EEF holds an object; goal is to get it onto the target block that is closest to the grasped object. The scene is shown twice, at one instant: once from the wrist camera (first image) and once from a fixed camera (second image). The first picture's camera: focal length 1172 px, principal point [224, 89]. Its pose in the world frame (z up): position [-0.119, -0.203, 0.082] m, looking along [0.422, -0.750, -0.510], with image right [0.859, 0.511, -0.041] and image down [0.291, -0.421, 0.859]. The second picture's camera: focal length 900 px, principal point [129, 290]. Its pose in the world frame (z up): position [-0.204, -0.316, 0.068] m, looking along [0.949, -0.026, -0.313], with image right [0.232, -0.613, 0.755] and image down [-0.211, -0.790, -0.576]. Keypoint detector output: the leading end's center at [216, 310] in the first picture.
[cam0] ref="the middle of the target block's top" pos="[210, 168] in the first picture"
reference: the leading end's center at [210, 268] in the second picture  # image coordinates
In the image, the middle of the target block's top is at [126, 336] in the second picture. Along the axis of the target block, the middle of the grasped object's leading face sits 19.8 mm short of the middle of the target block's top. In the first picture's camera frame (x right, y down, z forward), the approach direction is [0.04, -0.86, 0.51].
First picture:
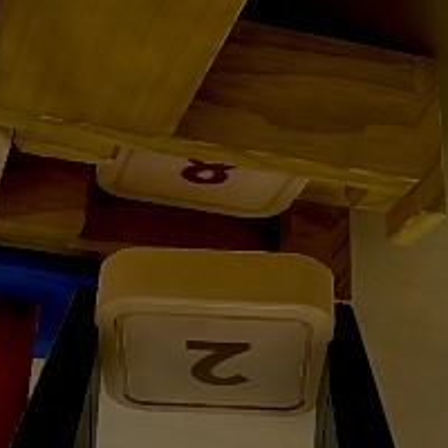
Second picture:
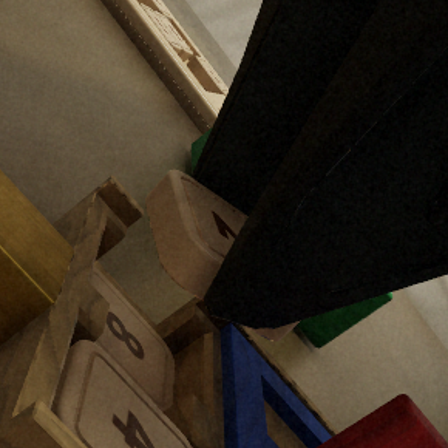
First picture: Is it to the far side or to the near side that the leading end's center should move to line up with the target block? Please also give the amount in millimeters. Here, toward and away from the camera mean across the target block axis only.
Near side, 0.2 mm

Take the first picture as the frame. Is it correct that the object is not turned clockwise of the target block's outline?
Yes

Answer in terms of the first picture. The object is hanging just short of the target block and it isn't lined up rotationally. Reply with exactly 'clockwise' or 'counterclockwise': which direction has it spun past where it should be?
counterclockwise

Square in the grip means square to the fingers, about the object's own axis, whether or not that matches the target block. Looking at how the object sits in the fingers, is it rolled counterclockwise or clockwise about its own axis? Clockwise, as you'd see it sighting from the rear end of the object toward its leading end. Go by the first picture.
Counterclockwise

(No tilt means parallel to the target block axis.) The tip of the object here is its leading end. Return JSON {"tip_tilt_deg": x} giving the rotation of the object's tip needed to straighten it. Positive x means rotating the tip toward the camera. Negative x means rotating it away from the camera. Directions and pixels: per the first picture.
{"tip_tilt_deg": 11}

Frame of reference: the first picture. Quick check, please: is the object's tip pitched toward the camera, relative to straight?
No

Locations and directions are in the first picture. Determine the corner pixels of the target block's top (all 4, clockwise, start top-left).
[130, 99], [348, 139], [277, 224], [87, 194]

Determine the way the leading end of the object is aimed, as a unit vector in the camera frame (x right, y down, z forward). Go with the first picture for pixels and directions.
[0.04, -0.75, 0.66]

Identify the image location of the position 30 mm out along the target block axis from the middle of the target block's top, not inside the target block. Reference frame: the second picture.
[258, 237]

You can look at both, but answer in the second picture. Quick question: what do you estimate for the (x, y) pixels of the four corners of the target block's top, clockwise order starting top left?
[83, 251], [177, 353], [173, 430], [62, 314]

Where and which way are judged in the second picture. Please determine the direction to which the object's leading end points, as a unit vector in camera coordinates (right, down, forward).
[-0.62, 0.67, 0.41]

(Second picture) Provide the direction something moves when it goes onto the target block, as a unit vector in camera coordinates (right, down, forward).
[-0.76, 0.58, 0.31]

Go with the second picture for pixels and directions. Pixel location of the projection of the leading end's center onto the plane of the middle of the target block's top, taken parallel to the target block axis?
[126, 331]

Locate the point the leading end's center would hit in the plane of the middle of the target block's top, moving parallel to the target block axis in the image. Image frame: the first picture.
[223, 169]

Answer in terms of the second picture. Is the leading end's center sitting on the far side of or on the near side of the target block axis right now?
Far side

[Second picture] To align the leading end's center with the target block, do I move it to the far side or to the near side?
Near side
